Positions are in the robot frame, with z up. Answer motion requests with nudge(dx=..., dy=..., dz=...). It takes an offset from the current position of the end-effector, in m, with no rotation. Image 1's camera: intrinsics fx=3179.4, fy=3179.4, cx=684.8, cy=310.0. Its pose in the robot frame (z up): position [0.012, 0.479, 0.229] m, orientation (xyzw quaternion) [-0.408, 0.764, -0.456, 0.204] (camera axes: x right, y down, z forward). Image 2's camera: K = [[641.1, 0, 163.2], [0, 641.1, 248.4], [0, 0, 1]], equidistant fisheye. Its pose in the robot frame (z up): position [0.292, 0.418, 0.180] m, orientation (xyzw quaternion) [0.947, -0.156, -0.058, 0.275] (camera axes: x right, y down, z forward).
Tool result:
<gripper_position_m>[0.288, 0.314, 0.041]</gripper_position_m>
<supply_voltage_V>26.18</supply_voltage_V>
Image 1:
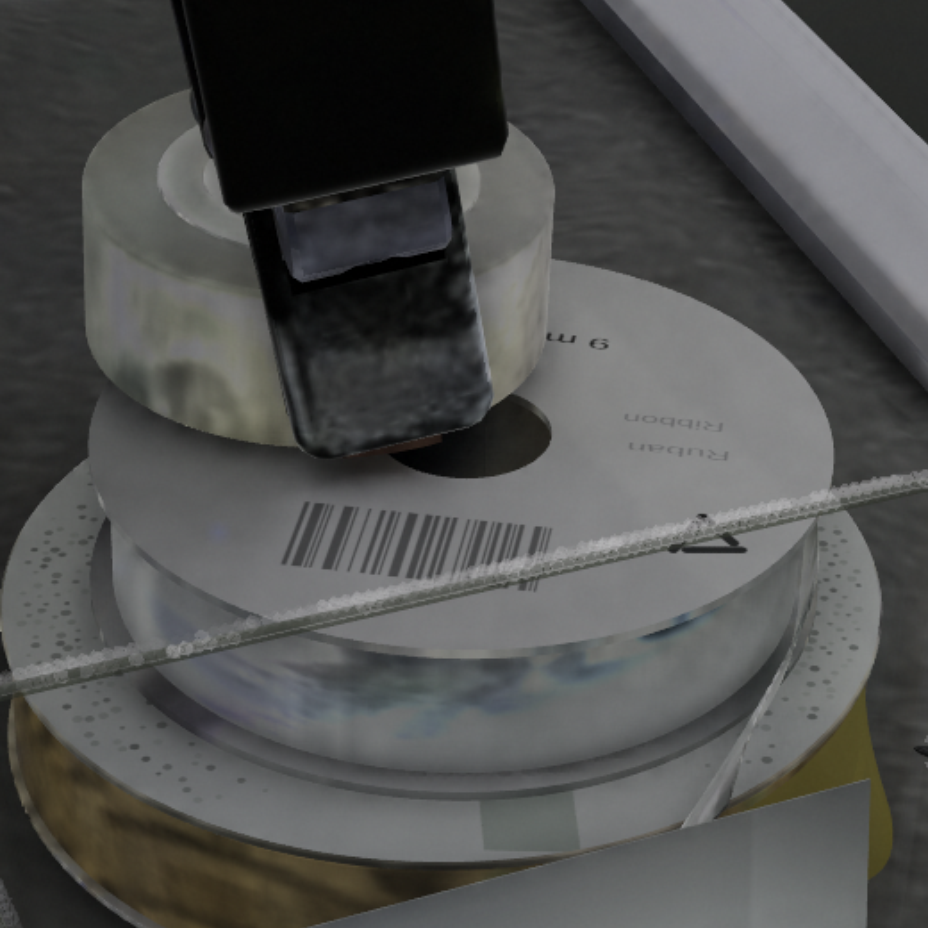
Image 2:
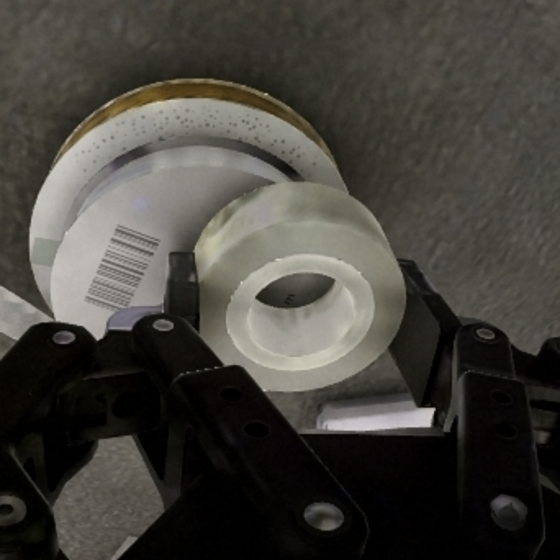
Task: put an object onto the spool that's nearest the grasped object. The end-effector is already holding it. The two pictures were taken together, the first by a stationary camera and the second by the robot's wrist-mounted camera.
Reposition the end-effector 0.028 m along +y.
nudge(dx=0.000, dy=0.028, dz=0.000)

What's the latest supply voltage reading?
26.18 V

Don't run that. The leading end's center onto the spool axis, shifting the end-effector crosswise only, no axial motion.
nudge(dx=-0.026, dy=-0.004, dz=0.000)
